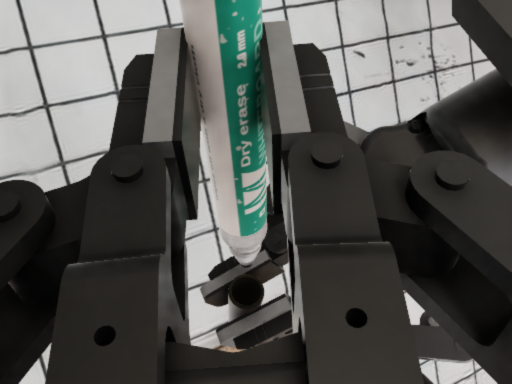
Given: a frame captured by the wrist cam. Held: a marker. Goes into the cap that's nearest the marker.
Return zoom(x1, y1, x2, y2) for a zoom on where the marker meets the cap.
zoom(180, 240, 320, 380)
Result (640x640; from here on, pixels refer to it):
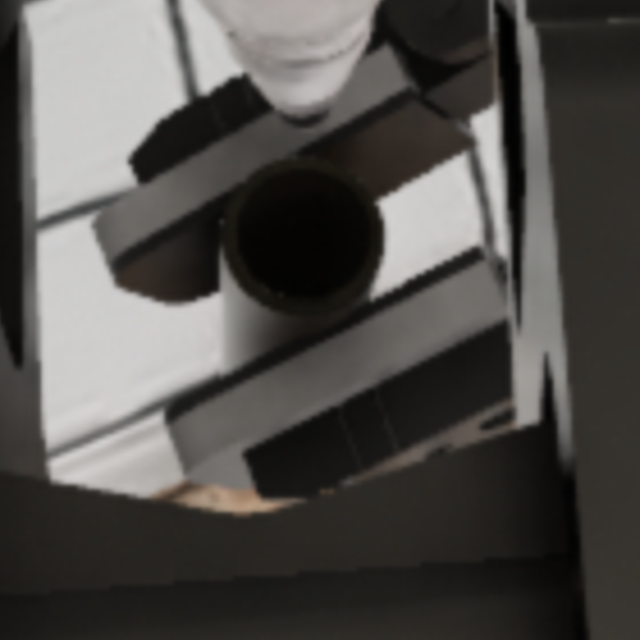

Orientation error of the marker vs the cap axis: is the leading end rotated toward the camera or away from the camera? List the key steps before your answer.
If it were straight, the marker would be seen about 23° from end-on
It's seen about 26° from end-on
Its tail end leans 26 - 23 = 3° away from the camera, so its leading end points toward the camera
Answer: toward

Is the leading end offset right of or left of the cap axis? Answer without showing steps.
left

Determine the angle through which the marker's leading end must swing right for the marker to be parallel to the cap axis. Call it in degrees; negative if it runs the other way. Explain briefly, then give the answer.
Leading end at x=306, y=123
10 mm back along its center line: x=301, y=66
If it were straight, that would be at x=313, y=74
The difference has a component of 13.7 px left
At about 12.79 px/mm, that's 13.7 / 12.79 = 1.1 mm
Its tail end leans asin(1.1 / 10) = 6° that way, so its leading end points right
Answer: -6

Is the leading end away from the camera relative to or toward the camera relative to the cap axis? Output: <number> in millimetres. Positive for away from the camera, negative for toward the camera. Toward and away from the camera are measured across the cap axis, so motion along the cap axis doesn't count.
-4.7

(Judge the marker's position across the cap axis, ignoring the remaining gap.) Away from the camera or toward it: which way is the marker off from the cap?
toward

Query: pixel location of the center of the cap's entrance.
x=303, y=232

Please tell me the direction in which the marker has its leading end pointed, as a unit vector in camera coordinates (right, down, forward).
[0.03, 0.56, 0.83]

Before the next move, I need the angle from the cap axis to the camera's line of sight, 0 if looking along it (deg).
20°

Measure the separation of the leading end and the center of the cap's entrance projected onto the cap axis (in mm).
37.9 mm

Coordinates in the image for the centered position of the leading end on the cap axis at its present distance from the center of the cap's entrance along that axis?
x=328, y=73
